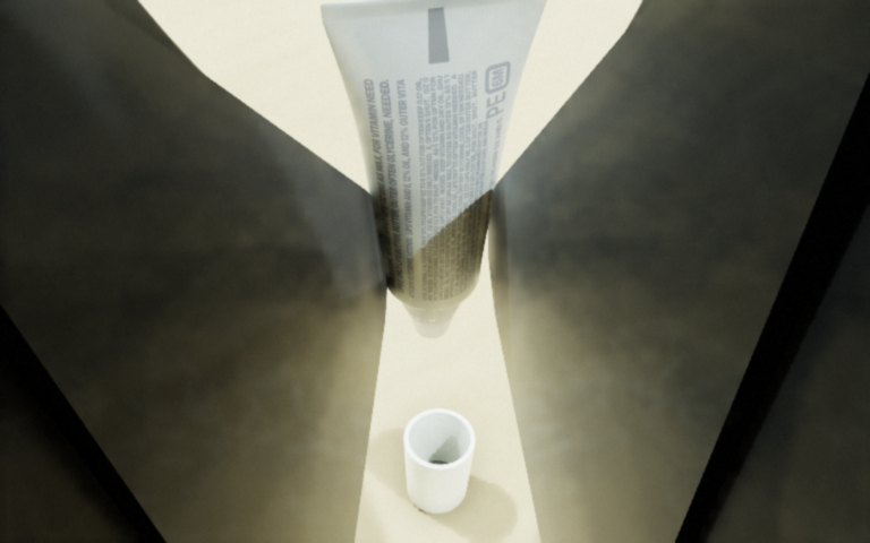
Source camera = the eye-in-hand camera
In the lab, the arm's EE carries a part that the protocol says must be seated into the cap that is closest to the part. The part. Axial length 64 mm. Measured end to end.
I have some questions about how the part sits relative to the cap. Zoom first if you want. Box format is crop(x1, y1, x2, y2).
crop(140, 53, 630, 543)
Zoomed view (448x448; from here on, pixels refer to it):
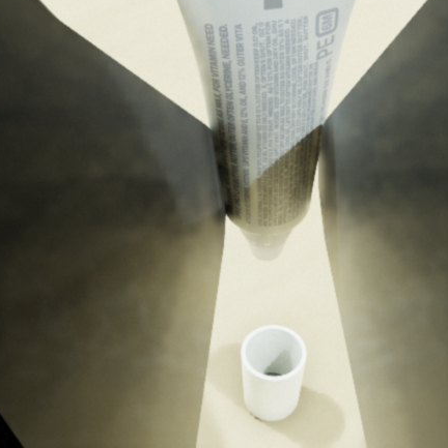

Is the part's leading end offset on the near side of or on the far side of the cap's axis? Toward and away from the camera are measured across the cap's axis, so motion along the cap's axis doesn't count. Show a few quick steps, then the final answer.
Lower end at [266, 247], cap at [273, 351]
Gap along the axis ≈ 30.7 mm
Pushed straight in, it lands at [261, 340]
Its miss has a component of 10.0 px to the far side
Scale that way ≈ 3.62 px/mm
Offset = 10.0 / 3.62 = 2.8 mm
Answer: far side

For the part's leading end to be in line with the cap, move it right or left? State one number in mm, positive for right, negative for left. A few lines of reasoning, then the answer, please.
Lower end at [266, 247], cap at [273, 351]
Gap along the axis ≈ 30.7 mm
Pushed straight in, it lands at [261, 340]
Its miss has a component of 12.9 px left
Scale that way ≈ 4.34 px/mm
Offset = 12.9 / 4.34 = 3.0 mm
Answer: +3.0

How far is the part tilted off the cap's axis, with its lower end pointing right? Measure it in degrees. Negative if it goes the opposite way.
+1

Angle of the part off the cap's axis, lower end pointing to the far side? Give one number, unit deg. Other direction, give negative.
+12

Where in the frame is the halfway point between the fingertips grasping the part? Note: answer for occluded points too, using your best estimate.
[266, 159]

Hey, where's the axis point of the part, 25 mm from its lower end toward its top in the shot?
[267, 165]

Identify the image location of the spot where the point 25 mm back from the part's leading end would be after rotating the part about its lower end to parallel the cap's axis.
[271, 145]
